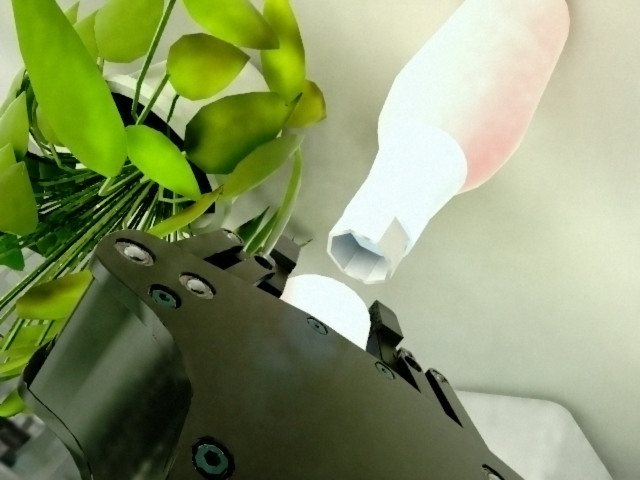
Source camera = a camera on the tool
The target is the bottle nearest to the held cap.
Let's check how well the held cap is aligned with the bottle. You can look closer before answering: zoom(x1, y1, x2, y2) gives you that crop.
zoom(240, 170, 450, 380)
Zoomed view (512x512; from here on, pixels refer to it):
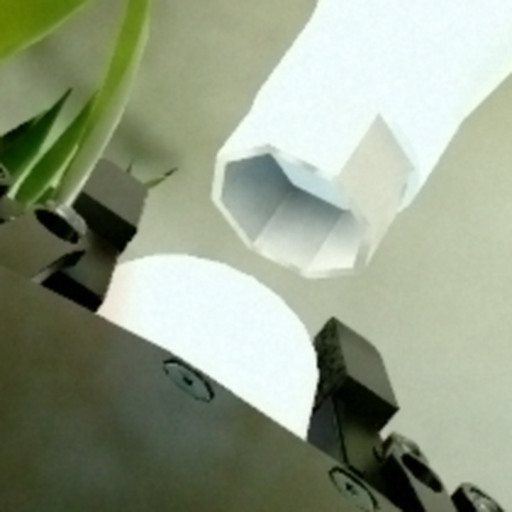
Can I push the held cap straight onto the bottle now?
Not yet. Tilt the held cap's rear end 9° left and 21° to the far side, pivoting on its leading end. Then slide it straight on.
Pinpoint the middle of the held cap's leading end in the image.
[192, 358]
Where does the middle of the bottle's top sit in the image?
[289, 215]
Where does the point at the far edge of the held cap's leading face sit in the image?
[149, 435]
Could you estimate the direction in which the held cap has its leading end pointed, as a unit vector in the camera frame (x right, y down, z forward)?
[0.24, -0.51, 0.83]
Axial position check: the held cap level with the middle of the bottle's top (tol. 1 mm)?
no
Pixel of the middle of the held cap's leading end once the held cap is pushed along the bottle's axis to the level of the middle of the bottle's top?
[288, 214]
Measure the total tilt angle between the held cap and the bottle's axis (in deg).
23°
